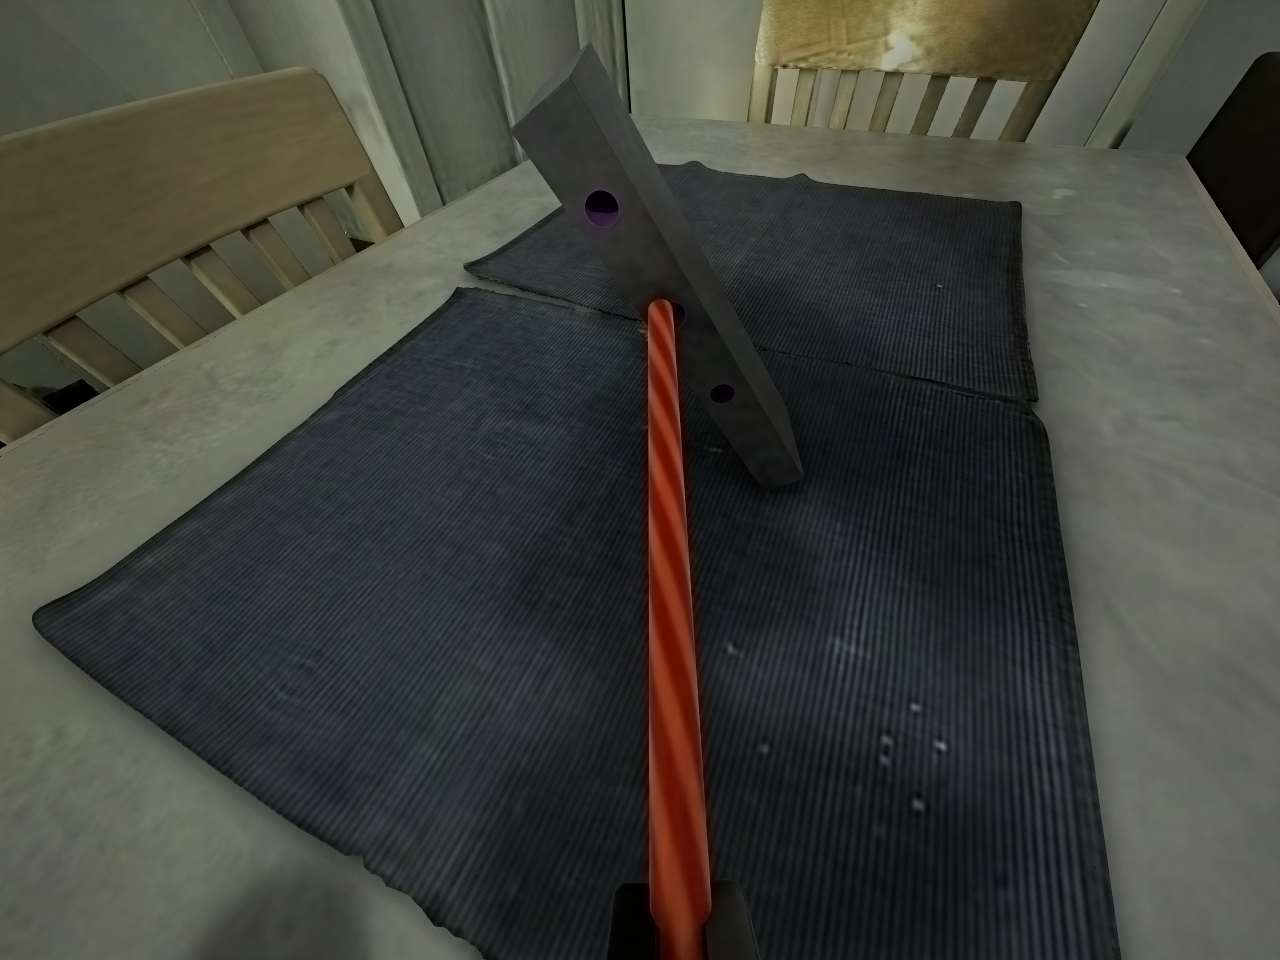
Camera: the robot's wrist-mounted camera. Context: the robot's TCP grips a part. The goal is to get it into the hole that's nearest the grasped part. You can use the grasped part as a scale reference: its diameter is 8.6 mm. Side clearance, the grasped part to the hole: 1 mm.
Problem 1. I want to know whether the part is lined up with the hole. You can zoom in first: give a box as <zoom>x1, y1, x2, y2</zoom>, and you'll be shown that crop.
<zoom>600, 260, 710, 370</zoom>
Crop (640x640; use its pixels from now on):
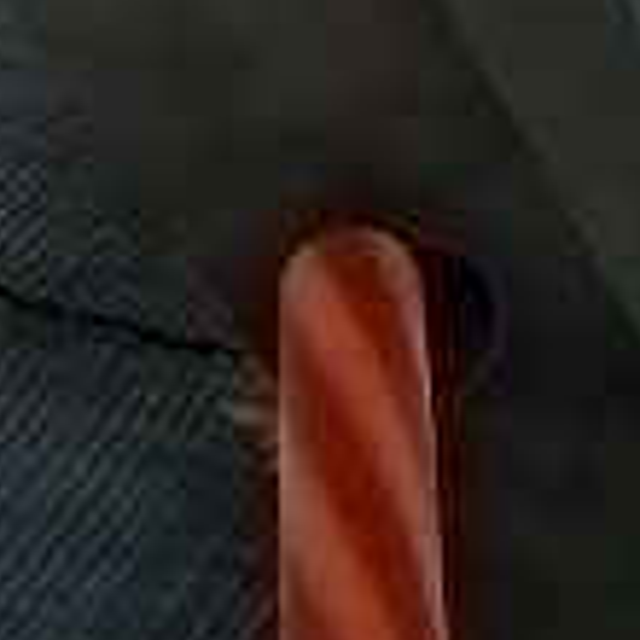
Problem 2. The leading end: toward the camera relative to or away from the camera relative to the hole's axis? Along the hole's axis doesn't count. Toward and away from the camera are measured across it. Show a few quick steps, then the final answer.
Leading end at (351, 289), hole at (415, 326)
Gap along the axis ≈ 7.4 mm
Pushed straight in, it lands at (352, 225)
Its miss has a component of 102.3 px toward the camera
Scale that way ≈ 14.6 px/mm
Offset = 102.3 / 14.6 = 7.0 mm
=> toward
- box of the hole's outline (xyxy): [333, 249, 498, 399]
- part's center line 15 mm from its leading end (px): (356, 429)
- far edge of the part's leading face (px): (352, 353)
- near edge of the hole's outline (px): (415, 249)
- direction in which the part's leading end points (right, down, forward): [0.01, -0.76, 0.64]
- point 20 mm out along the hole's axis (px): (420, 508)
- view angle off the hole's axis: 31°
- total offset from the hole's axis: 8.1 mm
